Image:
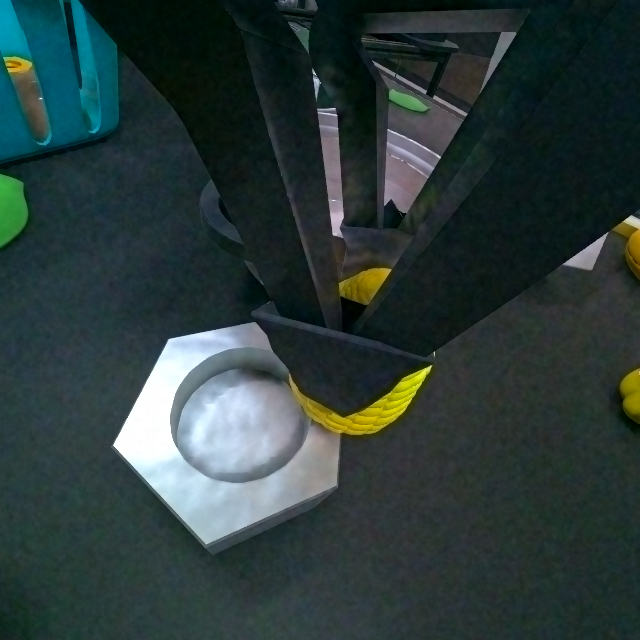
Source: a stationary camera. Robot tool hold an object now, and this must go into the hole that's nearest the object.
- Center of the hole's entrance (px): (245,405)
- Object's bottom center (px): (347,375)
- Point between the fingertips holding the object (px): (357,356)
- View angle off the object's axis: 34°
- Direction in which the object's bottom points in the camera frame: [-0.22, 0.61, 0.76]

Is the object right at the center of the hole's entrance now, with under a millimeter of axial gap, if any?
No
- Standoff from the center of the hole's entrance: 3.9 mm
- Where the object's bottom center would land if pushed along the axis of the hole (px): (344,381)

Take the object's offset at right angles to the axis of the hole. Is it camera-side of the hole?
No.

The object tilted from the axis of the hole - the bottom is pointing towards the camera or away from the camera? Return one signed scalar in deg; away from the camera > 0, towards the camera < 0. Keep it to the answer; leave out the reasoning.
0

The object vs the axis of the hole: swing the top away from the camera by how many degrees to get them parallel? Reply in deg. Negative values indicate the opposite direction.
0
